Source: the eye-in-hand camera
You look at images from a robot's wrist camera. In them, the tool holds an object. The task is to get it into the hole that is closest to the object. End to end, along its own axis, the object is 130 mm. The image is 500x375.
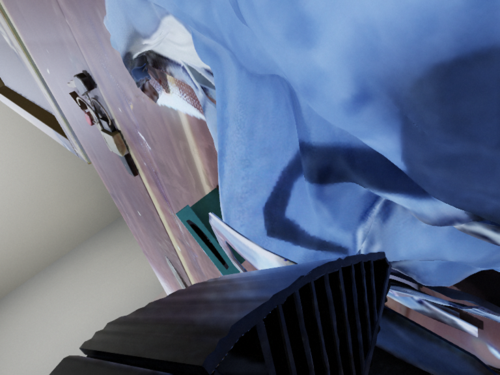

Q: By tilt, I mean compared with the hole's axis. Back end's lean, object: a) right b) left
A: a
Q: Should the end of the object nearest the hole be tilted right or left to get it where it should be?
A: right
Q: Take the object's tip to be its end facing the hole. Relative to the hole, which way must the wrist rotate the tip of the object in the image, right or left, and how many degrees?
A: Right, 16 degrees
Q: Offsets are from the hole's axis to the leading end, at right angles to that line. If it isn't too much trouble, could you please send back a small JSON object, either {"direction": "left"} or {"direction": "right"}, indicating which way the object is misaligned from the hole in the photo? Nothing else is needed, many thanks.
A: {"direction": "right"}
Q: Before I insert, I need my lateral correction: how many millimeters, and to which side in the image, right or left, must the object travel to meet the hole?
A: 4.0 mm, left
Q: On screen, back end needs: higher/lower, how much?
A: Higher, 9°
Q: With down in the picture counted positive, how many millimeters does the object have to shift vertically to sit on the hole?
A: -1.4 mm
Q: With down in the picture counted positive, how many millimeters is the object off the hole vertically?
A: 1.4 mm
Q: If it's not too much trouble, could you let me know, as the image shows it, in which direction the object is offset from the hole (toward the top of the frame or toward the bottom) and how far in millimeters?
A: Toward the bottom of the frame, 1.4 mm
